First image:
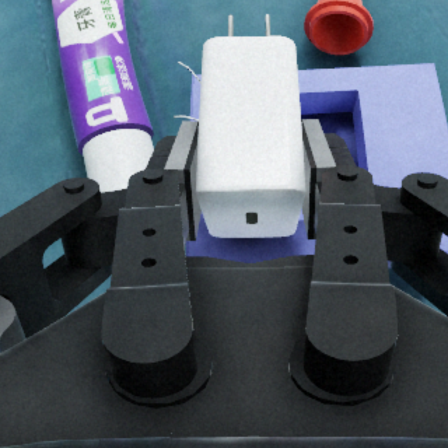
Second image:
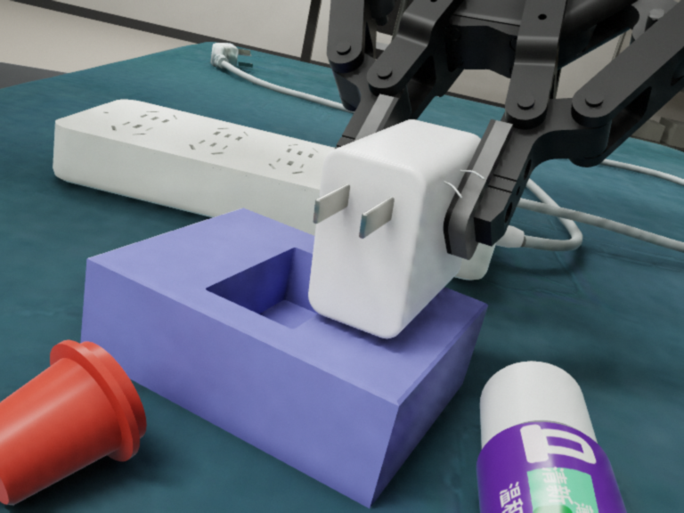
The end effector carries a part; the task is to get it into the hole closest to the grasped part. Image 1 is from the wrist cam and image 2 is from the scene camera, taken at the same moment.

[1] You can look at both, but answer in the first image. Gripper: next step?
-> Swing the part's back end 3.0° left and 4.7° toward the camera, pivoting on its bottom. Move the part 27.8 mm right and 9.8 mm away from the camera. Then guide it straight in.
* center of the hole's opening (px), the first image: (325, 152)
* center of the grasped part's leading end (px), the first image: (251, 172)
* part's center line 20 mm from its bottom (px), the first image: (250, 149)
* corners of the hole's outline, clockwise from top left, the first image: (282, 93), (358, 89), (372, 215), (288, 221)
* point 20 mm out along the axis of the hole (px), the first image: (329, 132)
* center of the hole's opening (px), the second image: (294, 283)
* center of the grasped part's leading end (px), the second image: (387, 294)
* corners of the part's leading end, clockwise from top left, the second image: (310, 312), (383, 256), (453, 279), (391, 343)
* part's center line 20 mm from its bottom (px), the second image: (396, 236)
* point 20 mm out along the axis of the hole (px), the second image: (305, 225)
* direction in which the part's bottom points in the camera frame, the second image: [-0.12, 0.90, 0.42]
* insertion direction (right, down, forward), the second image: [-0.21, 0.90, 0.37]
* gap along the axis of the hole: 4.8 mm
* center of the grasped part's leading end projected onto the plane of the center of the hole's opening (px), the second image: (383, 308)
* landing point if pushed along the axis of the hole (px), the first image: (252, 176)
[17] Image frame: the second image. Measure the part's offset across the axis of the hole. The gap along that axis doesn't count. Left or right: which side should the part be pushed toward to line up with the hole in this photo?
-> left
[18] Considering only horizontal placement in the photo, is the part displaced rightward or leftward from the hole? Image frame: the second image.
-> It's displaced rightward.
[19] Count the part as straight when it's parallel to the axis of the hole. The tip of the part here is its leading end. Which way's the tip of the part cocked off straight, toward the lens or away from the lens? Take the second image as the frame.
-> Away
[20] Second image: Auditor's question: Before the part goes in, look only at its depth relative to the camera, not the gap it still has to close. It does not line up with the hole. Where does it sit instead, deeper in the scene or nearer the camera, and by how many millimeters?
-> Nearer the camera, 3.2 mm
